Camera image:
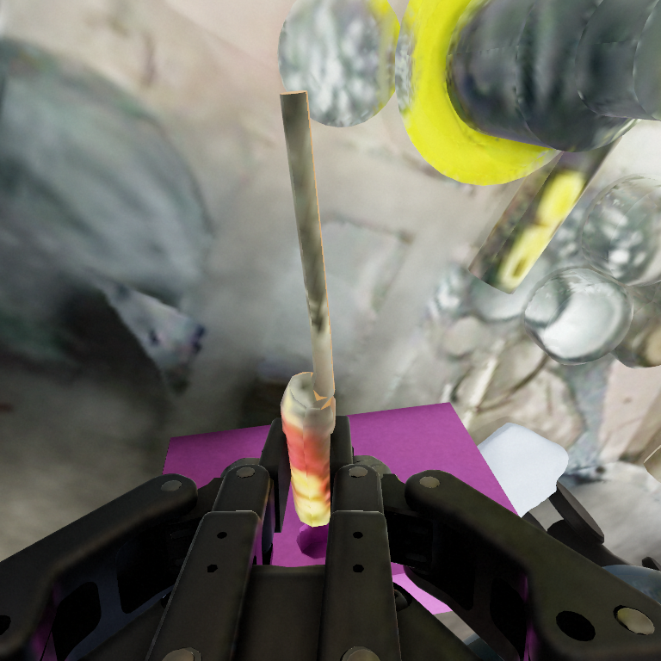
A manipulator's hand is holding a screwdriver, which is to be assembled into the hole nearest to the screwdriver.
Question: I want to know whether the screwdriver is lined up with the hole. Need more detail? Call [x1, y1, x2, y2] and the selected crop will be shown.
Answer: [140, 340, 400, 600]
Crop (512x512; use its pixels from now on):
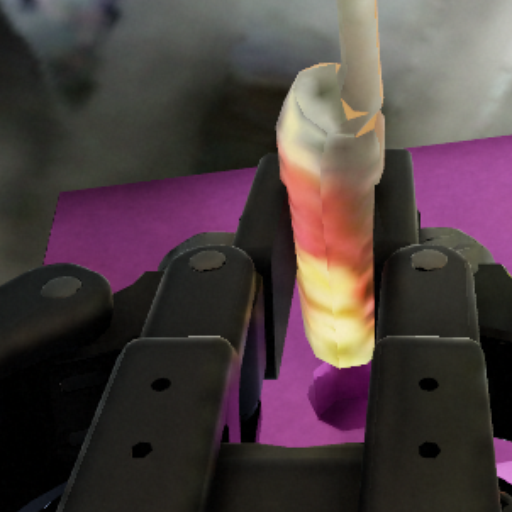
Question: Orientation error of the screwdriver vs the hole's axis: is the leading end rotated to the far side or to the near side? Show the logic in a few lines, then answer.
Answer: If it were straight, the screwdriver would be seen about 38° from end-on
It's seen about 30° from end-on
Its tail end leans 38 - 30 = 8° to the near side, so its leading end points to the far side
Answer: far side
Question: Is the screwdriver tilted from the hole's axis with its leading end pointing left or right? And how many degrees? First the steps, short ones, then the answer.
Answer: Leading end at (347, 327)
50 mm back along its center line: (331, 177)
If it were straight, that would be at (334, 147)
The difference has a component of 4.7 px left
At about 5.53 px/mm, that's 4.7 / 5.53 = 0.8 mm
Its tail end leans asin(0.8 / 50) = 1° that way, so its leading end points right
Answer: right, 1°
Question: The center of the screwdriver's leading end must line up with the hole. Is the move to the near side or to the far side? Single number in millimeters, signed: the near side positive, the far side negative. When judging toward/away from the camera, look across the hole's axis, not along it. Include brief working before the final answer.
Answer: Leading end at (347, 327), hole at (350, 389)
Gap along the axis ≈ 23.8 mm
Pushed straight in, it lands at (352, 397)
Its miss has a component of 8.3 px to the near side
Scale that way ≈ 3.99 px/mm
Offset = 8.3 / 3.99 = 2.1 mm
Answer: -2.1
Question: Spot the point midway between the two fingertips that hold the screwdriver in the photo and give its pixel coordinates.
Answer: (337, 201)
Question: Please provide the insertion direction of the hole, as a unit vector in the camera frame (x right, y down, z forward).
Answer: [0.03, 0.87, 0.50]
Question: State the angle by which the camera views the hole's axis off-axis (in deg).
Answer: 35°
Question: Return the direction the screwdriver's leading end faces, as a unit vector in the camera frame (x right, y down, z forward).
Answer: [0.04, 0.78, 0.62]
